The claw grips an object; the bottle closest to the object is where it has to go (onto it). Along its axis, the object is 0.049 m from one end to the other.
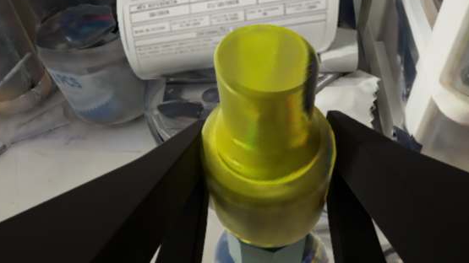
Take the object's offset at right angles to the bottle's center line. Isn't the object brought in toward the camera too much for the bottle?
Yes
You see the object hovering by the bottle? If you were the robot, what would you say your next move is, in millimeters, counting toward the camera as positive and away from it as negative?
-2 mm
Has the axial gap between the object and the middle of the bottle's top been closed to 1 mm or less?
no
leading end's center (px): (266, 192)
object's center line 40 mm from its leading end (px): (266, 91)
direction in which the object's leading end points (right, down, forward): [0.07, 0.59, 0.80]
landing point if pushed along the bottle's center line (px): (266, 219)
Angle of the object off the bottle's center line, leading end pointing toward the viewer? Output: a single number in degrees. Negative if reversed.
-7
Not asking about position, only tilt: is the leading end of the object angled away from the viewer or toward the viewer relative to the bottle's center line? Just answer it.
away
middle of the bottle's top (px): (267, 212)
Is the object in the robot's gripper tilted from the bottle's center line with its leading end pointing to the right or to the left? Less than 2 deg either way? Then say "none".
none
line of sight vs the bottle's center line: 30 deg
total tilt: 7 deg
